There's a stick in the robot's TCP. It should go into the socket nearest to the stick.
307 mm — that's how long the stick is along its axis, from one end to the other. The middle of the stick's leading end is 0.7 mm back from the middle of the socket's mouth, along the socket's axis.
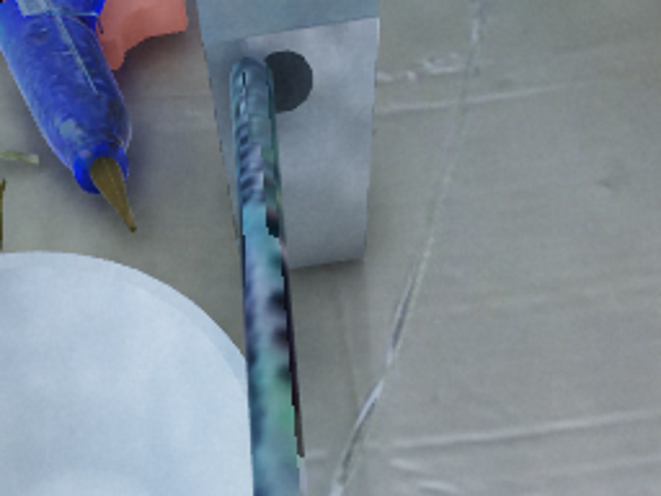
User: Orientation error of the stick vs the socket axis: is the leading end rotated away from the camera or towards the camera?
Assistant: Away

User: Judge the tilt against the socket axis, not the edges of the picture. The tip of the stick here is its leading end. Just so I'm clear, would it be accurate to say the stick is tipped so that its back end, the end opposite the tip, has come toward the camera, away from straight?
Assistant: Yes

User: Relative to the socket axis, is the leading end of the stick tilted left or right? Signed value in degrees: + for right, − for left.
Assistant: 3.5
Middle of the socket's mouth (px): [282, 82]
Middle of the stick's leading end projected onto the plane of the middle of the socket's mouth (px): [251, 76]
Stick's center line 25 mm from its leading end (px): [257, 160]
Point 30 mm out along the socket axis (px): [299, 183]
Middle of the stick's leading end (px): [251, 79]

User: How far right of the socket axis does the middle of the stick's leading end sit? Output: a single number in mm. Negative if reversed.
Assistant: -7

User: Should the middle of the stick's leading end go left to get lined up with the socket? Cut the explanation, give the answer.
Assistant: No
